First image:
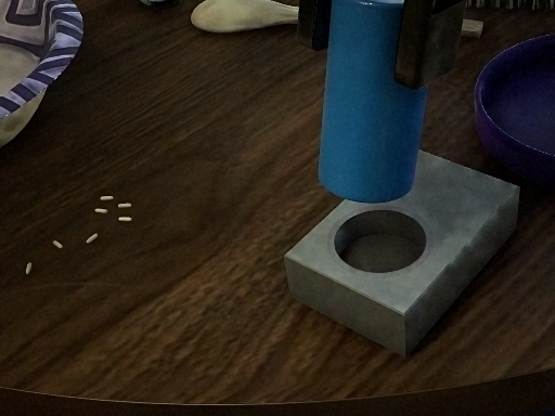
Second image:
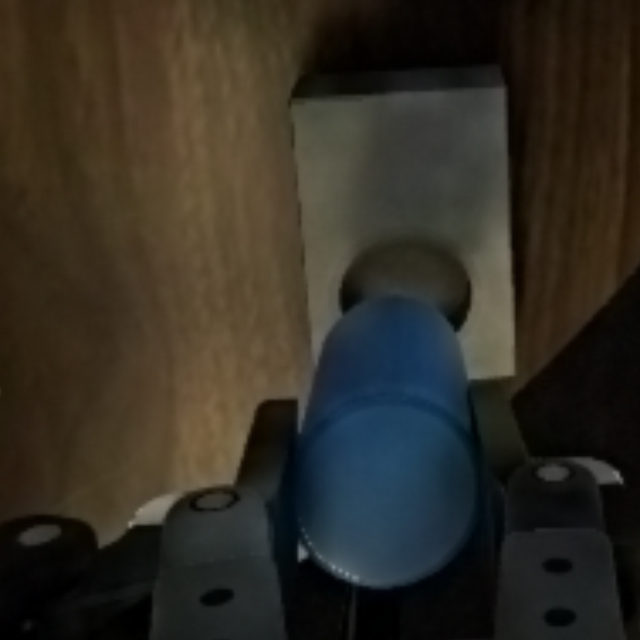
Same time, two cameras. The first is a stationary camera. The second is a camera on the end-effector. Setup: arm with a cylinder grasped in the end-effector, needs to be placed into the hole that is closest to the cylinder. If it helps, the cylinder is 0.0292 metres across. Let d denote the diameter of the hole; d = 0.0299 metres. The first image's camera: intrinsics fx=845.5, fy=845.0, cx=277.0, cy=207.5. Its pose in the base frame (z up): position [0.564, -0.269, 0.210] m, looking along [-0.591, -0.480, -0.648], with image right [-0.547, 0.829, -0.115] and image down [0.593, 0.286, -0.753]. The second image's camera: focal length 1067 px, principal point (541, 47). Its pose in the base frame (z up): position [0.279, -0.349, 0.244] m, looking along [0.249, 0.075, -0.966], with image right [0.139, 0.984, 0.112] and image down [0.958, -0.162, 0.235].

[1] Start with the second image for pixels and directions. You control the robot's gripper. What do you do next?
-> Tilt the cylinder's tail end 12° away from the camera, pivoting on its leading end. Move the cylinder 0.003 m right and 0.002 m toward the camera. Then slide it straight in.
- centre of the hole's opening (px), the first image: (379, 240)
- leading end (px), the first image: (365, 179)
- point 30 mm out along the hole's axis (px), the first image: (376, 168)
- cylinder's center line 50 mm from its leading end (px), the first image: (383, 22)
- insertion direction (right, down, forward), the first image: [0.12, 0.75, 0.65]
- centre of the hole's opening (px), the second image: (406, 297)
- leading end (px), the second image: (391, 365)
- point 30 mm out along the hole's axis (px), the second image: (404, 366)
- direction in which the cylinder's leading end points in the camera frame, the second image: [-0.13, -0.02, 0.99]
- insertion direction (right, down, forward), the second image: [-0.11, -0.23, 0.97]
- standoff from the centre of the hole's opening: 0.026 m
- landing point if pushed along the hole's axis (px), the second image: (394, 306)
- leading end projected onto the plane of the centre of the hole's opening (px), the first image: (369, 240)
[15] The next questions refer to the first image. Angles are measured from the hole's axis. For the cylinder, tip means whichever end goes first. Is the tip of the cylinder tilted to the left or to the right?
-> The tip is tilted to the left.
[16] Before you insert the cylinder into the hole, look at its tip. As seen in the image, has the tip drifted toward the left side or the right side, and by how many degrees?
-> The left side, 9 degrees
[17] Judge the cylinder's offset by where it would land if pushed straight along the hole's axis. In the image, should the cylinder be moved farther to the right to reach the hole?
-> Yes
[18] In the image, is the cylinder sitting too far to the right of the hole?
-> No
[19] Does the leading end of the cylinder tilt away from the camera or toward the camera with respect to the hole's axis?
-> toward
